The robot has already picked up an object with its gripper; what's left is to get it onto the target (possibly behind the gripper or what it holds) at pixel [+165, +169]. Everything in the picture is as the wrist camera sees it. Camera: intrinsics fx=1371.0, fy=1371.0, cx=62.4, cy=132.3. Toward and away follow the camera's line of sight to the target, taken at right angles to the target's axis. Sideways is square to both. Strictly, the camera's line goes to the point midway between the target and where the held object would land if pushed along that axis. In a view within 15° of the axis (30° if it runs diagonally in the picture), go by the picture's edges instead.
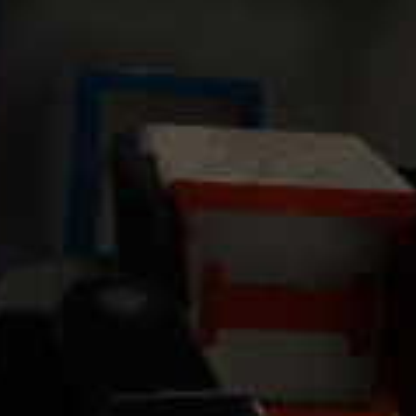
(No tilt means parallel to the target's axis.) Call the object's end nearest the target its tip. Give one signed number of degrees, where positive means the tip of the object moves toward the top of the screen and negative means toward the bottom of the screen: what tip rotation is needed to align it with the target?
-12

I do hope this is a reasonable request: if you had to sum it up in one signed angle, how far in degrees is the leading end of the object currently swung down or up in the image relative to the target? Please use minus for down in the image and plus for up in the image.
+12°

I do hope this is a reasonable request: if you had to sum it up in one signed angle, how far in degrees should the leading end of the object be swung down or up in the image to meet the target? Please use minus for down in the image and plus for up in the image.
-12°

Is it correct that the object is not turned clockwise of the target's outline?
Yes

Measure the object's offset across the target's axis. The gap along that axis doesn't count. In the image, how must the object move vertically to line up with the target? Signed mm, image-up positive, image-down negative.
+4.9 mm

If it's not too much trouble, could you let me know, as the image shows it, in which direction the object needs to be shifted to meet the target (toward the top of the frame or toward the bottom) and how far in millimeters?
Toward the top of the frame, 4.9 mm

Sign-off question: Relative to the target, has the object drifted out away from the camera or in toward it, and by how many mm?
Out away from the camera, 6.3 mm

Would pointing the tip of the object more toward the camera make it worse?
No

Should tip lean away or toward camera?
toward

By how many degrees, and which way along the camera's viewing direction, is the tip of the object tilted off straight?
4° away from the camera
